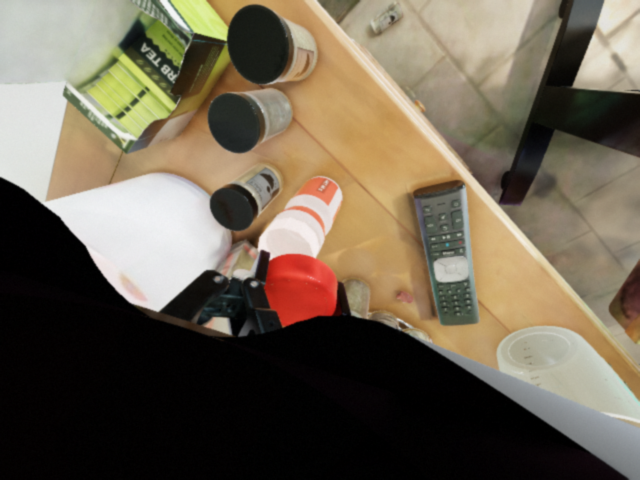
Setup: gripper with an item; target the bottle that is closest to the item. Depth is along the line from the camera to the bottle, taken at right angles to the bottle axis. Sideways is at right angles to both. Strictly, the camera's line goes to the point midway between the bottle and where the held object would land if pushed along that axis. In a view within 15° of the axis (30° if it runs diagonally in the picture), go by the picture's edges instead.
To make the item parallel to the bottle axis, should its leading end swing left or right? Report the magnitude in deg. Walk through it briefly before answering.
Leading end at (298, 282)
10 mm back along its center line: (296, 293)
If it were straight, that would be at (294, 292)
The difference has a component of 2.5 px right
At about 1.48 px/mm, that's 2.5 / 1.48 = 1.7 mm
Its tail end leans asin(1.7 / 10) = 10° that way, so its leading end points left
=> 10 degrees right
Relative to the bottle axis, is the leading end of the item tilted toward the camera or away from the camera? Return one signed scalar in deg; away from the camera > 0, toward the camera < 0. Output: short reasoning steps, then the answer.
Leading end at (298, 282)
10 mm back along its center line: (296, 293)
If it were straight, that would be at (294, 292)
The difference has a component of 0.3 px away from the camera
At about 1.07 px/mm, that's 0.3 / 1.07 = 0.3 mm
Its tail end leans asin(0.3 / 10) = 2° that way, so its leading end points toward the camera
=> -2
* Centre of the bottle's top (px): (285, 253)
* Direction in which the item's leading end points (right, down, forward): [0.08, -0.60, 0.80]
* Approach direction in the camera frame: [0.22, -0.51, 0.83]
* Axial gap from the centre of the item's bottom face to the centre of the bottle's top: 30.5 mm
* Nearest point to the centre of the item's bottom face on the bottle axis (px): (272, 276)
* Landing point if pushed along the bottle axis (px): (309, 258)
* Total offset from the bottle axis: 19.7 mm
